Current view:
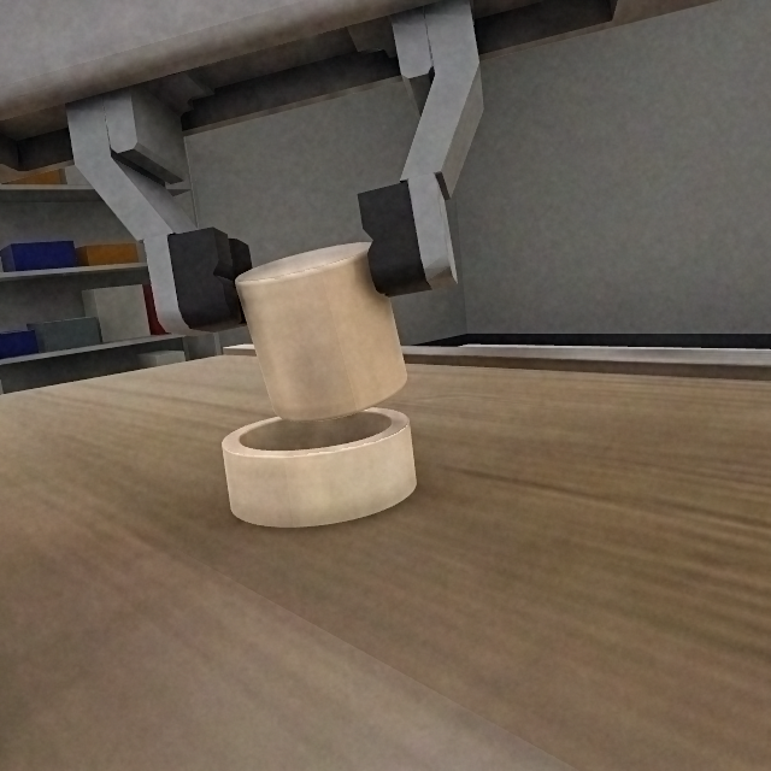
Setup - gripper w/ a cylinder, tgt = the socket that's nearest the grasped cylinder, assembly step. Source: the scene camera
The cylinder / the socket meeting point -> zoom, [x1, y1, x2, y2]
[210, 220, 530, 540]
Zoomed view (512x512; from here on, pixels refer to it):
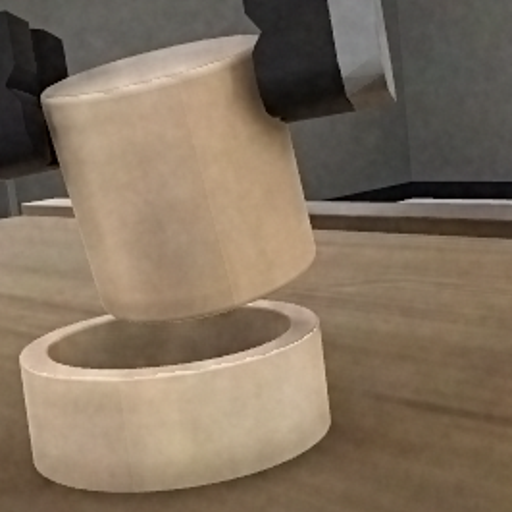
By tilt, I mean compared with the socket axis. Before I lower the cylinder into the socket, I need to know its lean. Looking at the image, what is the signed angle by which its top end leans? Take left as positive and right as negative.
8°
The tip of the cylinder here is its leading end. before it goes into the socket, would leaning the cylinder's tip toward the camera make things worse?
no
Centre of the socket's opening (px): (170,334)
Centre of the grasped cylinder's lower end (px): (210,278)
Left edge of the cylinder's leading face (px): (103,305)
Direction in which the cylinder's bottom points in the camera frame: [0.22, 0.92, 0.32]
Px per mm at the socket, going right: 7.5
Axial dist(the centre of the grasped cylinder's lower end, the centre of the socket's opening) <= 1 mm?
No
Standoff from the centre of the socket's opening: 7.2 mm
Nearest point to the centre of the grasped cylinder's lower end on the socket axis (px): (164,282)
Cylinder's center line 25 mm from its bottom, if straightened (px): (187,88)
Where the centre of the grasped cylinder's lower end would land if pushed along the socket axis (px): (216,330)
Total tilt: 12°
